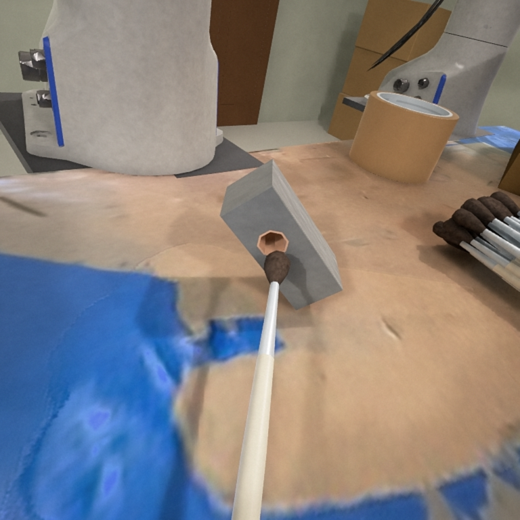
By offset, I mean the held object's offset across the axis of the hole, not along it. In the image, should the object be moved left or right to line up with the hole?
Left
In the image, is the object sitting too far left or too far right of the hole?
Right
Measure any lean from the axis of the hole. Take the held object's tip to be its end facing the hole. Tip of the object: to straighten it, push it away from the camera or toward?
Away
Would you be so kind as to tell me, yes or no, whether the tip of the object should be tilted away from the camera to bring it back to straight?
Yes
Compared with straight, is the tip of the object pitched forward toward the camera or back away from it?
The tip is pitched forward toward the camera.
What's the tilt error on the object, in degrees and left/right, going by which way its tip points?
5° right
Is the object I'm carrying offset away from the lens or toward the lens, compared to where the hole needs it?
It's offset away from the lens.
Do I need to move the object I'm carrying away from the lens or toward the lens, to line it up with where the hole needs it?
I need to move it toward the lens.
